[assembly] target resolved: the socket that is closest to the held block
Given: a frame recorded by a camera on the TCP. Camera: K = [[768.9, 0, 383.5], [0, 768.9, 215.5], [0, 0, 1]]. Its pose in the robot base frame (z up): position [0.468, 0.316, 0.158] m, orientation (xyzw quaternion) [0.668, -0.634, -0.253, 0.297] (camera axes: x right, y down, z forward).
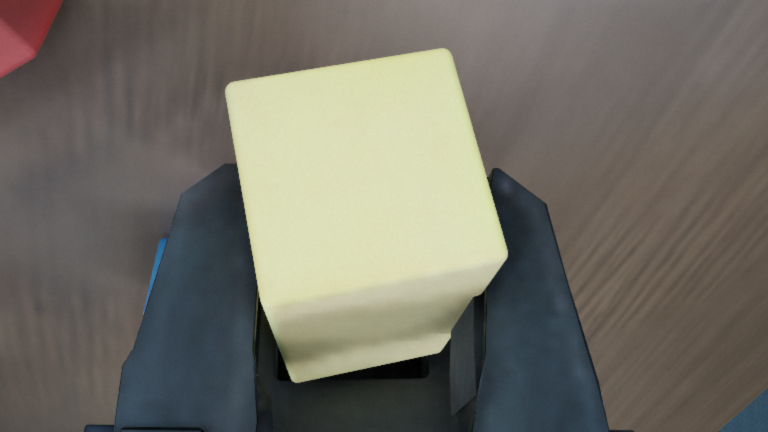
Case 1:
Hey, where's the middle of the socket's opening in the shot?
(351, 305)

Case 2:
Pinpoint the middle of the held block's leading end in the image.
(352, 294)

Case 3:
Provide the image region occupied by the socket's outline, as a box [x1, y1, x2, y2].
[274, 237, 429, 380]

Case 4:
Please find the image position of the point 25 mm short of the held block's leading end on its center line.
(355, 256)

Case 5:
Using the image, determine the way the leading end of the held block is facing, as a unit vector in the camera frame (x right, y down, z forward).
[-0.06, 0.34, 0.94]

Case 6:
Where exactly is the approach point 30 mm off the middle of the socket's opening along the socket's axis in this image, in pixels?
(358, 244)

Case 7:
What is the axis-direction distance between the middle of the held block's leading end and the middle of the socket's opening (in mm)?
5.3

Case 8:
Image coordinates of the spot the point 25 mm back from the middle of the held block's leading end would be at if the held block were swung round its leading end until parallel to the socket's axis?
(359, 241)

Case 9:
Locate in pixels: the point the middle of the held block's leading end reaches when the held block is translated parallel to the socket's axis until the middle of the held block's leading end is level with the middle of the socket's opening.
(351, 303)

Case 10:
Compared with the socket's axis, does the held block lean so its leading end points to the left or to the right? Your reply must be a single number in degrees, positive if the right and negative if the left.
1

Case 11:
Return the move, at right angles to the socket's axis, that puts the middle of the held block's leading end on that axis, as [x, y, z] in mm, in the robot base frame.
[-0.1, 0.1, 0.3]

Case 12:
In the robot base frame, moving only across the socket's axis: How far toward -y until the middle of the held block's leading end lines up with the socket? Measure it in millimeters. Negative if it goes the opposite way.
-0.1

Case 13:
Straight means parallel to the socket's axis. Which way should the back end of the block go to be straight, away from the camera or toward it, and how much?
Away from the camera, 6 degrees.

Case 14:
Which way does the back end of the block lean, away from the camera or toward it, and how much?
Toward the camera, 6 degrees.

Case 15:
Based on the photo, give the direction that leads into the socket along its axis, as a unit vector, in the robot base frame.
[-0.95, 0.00, -0.31]

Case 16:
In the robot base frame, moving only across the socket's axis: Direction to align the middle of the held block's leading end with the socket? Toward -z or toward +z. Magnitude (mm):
0.3 mm +z

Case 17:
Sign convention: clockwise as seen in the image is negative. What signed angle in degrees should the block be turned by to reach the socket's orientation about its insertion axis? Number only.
-11

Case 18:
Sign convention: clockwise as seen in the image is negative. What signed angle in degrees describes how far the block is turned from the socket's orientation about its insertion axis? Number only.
11

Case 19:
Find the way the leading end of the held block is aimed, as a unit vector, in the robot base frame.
[-0.91, -0.02, -0.41]
